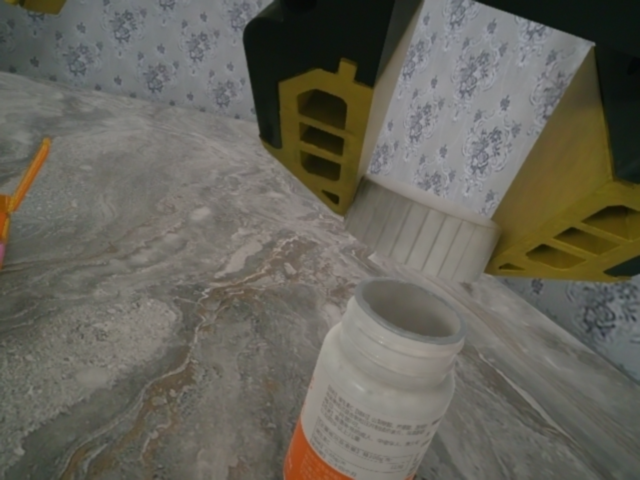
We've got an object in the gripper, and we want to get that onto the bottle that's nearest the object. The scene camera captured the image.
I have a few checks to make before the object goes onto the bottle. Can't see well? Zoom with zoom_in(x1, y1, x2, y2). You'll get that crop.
zoom_in(250, 100, 580, 430)
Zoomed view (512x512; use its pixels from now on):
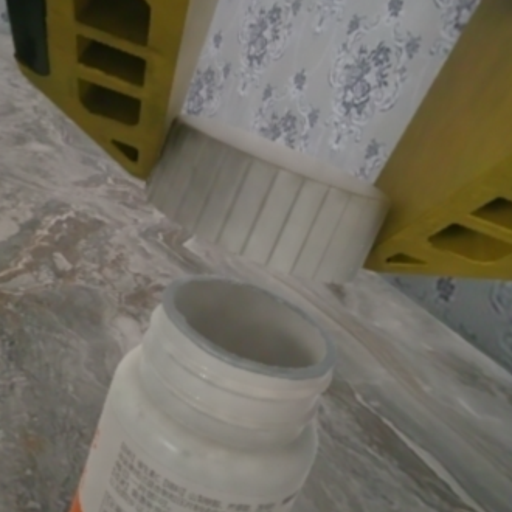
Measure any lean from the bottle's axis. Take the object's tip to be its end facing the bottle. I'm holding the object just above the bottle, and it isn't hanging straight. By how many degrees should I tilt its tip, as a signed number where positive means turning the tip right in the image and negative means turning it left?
3°
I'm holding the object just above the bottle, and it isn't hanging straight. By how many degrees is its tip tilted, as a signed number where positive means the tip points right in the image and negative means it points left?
-3°
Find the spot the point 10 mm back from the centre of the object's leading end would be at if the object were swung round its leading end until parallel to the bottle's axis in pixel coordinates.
(266, 180)
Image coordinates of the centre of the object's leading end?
(247, 230)
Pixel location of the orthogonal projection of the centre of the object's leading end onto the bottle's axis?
(282, 237)
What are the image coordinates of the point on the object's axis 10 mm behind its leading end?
(269, 180)
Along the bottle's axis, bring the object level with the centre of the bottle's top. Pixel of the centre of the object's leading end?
(216, 313)
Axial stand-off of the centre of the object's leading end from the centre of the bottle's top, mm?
18.3 mm
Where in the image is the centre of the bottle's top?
(249, 319)
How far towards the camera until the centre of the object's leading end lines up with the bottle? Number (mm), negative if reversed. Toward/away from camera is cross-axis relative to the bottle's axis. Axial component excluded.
-3.2
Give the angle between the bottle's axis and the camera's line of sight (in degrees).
65
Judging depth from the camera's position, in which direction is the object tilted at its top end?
Away from the camera's position
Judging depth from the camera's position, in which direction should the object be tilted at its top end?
Toward the camera's position
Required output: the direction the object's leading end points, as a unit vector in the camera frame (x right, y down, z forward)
[-0.34, 0.90, 0.26]
